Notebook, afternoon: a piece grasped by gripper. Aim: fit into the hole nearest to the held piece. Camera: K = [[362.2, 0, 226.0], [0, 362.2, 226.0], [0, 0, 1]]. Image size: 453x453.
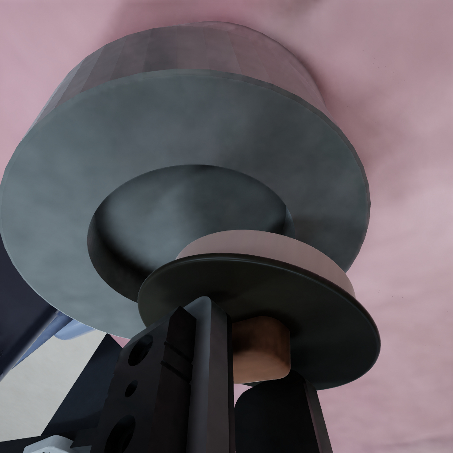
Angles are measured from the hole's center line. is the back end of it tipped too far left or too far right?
left
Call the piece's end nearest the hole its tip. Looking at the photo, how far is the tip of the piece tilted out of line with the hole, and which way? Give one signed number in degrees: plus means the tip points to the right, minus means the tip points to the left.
19°
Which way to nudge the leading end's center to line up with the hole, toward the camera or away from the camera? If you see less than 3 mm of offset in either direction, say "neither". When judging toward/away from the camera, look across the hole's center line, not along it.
toward
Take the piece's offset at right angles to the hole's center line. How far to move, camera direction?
4 mm toward the camera.
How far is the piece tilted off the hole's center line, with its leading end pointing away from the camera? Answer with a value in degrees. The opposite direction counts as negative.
-2
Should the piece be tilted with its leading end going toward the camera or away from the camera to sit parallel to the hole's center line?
away
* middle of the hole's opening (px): (194,252)
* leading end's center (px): (259,293)
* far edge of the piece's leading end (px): (261,339)
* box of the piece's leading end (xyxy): [173, 227, 355, 341]
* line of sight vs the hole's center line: 46°
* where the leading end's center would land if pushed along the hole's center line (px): (251,253)
